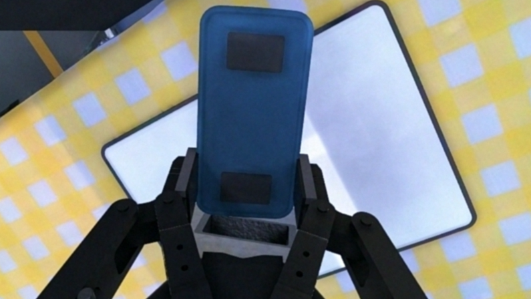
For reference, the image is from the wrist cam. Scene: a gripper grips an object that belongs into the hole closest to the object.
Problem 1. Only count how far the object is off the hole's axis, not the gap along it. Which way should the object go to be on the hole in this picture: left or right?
right
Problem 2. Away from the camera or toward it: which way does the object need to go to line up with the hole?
away
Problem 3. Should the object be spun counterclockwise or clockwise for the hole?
Clockwise
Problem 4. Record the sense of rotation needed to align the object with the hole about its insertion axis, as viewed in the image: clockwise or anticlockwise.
clockwise
